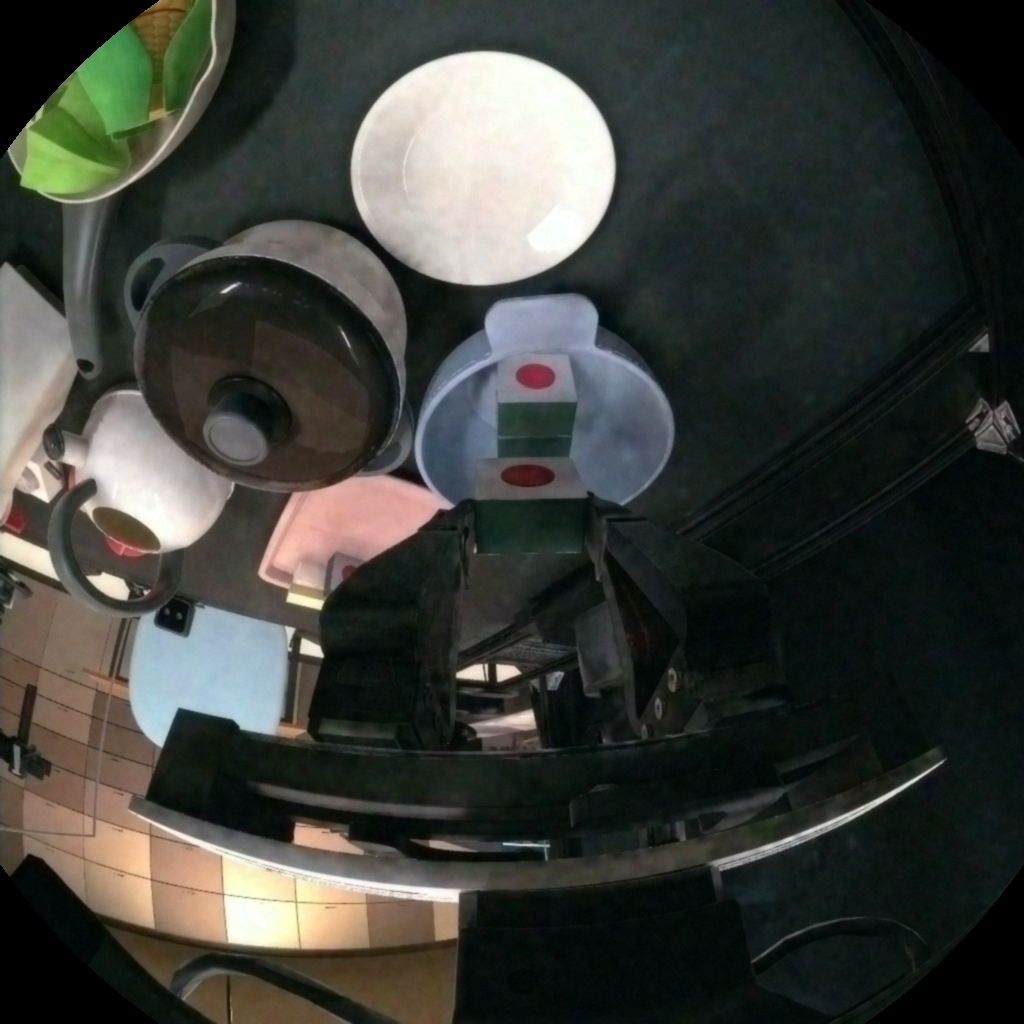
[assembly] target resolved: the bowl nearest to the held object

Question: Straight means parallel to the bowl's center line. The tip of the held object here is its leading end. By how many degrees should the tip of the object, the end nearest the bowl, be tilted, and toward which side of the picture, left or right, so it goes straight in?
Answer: 2° to the right
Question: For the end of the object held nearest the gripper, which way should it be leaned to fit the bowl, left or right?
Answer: left
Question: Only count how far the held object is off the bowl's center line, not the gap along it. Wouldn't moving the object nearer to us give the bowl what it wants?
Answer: No
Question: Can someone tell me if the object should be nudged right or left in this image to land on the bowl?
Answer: It should be nudged right.
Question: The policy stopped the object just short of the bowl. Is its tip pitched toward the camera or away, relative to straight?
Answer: Its tip is pitched away from the camera.
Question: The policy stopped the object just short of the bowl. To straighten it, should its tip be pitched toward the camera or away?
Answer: Its tip should be pitched toward the camera.
